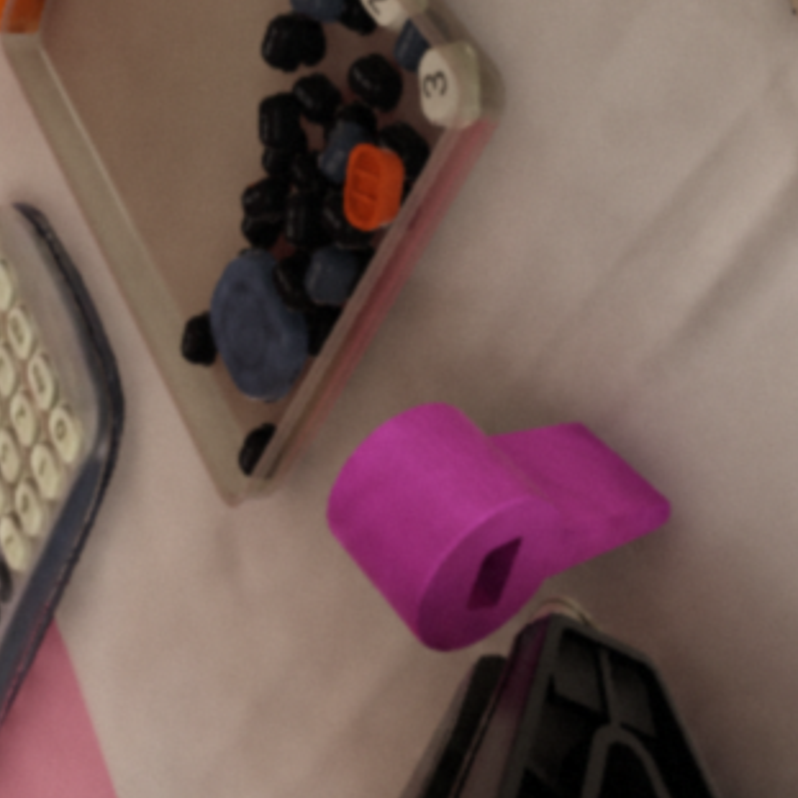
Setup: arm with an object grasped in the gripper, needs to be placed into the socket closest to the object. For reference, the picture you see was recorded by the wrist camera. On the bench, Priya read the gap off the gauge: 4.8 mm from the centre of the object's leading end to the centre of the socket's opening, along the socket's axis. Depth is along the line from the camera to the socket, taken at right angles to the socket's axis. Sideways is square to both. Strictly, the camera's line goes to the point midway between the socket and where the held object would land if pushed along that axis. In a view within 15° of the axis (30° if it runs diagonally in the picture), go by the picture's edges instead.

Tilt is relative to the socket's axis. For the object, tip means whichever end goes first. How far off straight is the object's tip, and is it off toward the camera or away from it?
21°, toward the camera
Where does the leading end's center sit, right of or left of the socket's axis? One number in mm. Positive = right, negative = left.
0.0
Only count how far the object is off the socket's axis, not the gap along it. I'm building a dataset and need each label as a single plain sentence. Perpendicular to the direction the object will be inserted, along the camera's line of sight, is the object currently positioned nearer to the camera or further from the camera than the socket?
It is positioned further from the camera.
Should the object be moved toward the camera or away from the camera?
toward the camera
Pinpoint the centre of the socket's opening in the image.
(492, 576)
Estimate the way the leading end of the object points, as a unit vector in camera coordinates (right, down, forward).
[-0.68, -0.64, 0.36]
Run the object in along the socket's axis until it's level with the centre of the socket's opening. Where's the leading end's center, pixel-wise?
(499, 583)
